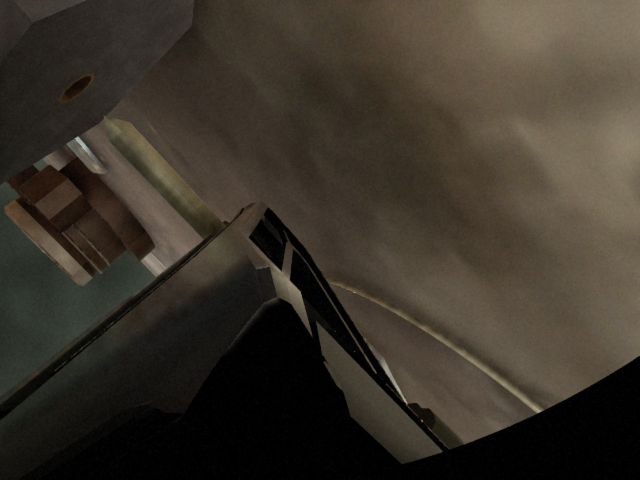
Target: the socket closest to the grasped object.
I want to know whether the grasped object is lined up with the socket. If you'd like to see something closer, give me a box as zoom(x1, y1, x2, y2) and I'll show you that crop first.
zoom(20, 20, 230, 230)
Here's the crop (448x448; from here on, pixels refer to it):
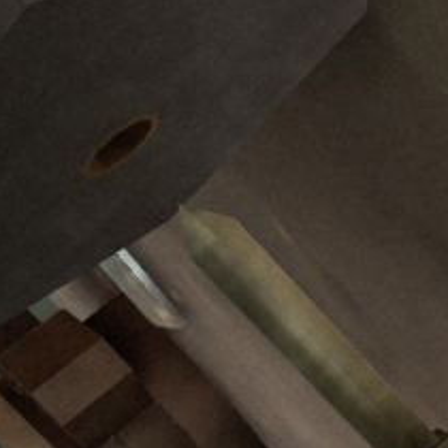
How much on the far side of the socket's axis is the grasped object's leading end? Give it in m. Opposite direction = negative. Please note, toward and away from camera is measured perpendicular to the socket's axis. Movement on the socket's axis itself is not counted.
0.0060
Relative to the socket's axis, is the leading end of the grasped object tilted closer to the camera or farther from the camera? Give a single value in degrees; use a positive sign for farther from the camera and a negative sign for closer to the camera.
-15.0
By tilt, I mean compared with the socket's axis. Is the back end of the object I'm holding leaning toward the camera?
No.
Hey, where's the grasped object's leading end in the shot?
(178, 202)
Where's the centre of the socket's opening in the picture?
(121, 145)
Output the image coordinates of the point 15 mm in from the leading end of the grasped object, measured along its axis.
(337, 371)
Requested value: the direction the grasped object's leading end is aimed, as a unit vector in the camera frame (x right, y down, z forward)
[-0.58, -0.69, -0.42]
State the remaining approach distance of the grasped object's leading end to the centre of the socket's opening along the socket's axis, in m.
0.0032 m
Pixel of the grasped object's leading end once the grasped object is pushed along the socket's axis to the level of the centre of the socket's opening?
(142, 164)
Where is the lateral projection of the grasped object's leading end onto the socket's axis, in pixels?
(159, 187)
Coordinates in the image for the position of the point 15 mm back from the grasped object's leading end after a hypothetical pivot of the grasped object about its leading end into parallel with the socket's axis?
(340, 376)
